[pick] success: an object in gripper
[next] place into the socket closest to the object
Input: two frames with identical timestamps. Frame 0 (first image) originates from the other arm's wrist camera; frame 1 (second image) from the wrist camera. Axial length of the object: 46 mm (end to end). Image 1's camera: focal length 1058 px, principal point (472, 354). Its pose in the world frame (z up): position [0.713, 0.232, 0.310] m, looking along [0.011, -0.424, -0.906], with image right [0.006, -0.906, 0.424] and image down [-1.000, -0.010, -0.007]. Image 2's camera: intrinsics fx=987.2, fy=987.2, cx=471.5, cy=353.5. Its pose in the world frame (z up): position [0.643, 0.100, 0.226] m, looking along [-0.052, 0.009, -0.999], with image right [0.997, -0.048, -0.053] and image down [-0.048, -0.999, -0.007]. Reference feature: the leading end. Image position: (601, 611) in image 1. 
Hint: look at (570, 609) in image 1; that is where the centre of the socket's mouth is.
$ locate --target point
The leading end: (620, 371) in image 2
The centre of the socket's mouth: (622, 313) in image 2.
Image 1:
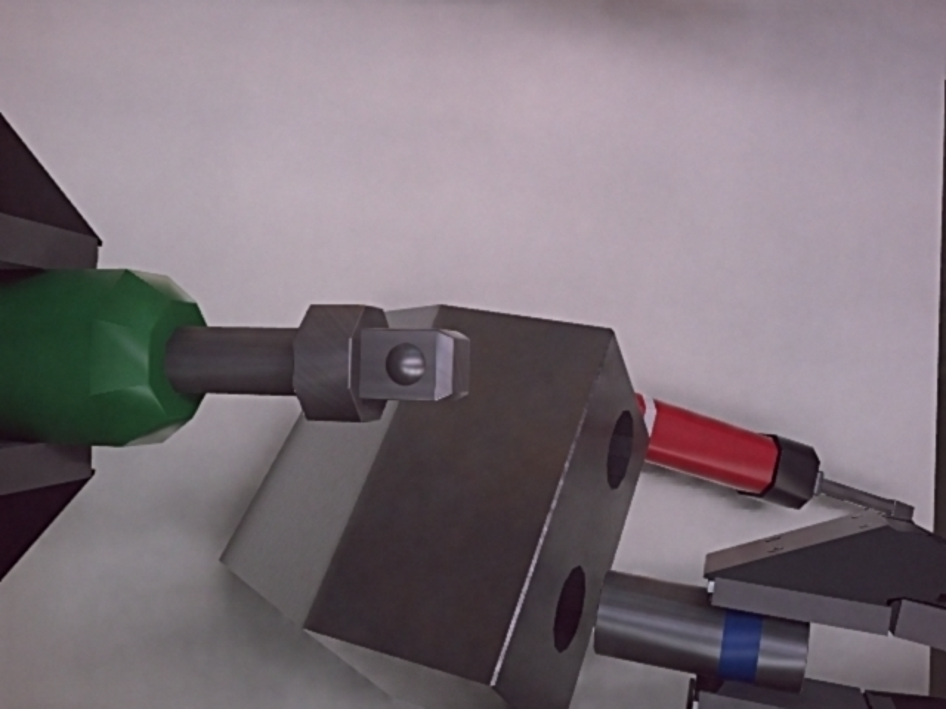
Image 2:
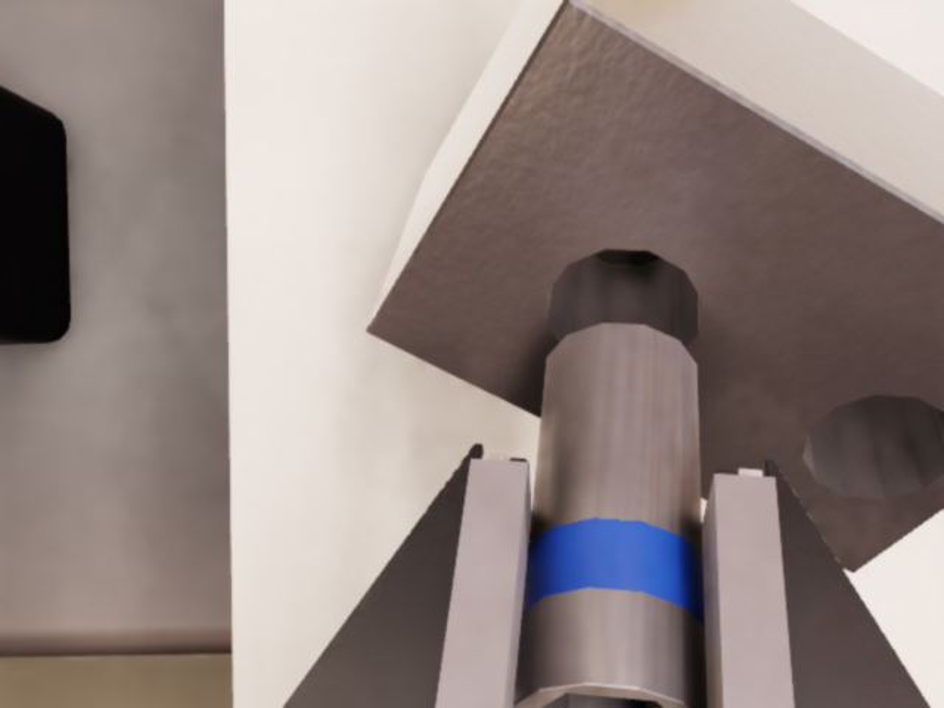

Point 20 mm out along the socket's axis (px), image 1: (653, 630)
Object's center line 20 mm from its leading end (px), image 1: (687, 627)
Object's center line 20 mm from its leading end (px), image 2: (615, 502)
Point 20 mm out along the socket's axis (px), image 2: (616, 417)
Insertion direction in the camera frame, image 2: [0.15, -0.64, 0.76]
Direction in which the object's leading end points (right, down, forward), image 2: [0.12, -0.76, 0.64]
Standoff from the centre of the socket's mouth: 6.1 mm
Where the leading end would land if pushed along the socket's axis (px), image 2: (622, 341)
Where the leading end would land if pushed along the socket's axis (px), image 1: (576, 604)

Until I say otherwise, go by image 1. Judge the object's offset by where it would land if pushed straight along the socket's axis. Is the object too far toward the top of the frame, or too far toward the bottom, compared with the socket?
Too far toward the top

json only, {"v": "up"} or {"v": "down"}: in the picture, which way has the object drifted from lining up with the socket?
{"v": "up"}

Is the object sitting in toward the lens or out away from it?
out

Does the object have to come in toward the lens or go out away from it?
in

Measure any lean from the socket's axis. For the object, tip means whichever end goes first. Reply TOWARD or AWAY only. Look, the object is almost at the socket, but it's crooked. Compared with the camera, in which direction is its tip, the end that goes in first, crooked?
TOWARD

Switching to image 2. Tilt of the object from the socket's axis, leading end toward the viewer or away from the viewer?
Toward

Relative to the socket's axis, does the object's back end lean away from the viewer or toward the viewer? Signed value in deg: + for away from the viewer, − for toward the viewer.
+10
